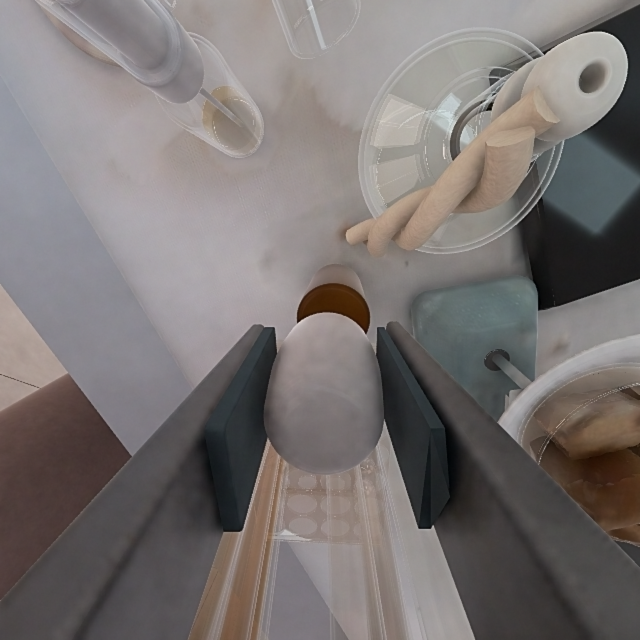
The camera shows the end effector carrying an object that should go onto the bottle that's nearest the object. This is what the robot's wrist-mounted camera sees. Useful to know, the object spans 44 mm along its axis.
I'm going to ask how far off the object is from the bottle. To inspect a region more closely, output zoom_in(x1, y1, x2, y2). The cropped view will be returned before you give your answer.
zoom_in(170, 230, 450, 510)
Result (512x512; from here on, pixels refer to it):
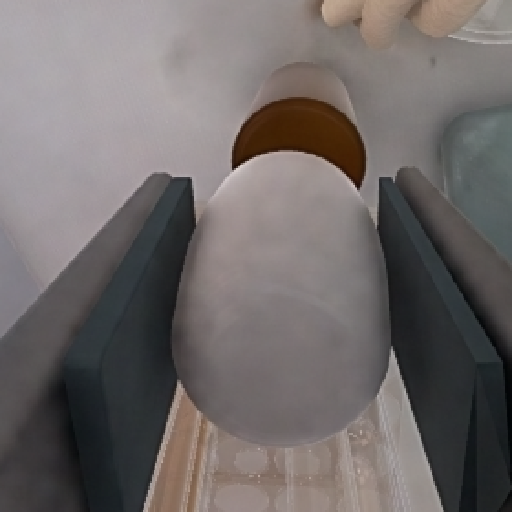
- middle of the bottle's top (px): (299, 167)
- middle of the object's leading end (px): (287, 228)
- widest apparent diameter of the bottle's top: 130 px
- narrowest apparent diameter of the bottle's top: 122 px
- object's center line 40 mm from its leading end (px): (280, 347)
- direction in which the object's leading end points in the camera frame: [0.05, -0.20, 0.98]
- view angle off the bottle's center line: 20.0 degrees
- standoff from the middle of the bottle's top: 25.2 mm
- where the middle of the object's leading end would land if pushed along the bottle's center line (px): (290, 179)

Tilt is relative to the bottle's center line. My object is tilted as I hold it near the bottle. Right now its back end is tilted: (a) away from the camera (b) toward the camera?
b

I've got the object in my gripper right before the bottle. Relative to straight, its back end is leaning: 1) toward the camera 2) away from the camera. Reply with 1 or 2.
1

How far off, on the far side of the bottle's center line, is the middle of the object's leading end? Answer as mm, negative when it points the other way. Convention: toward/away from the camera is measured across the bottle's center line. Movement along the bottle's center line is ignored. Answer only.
3.0
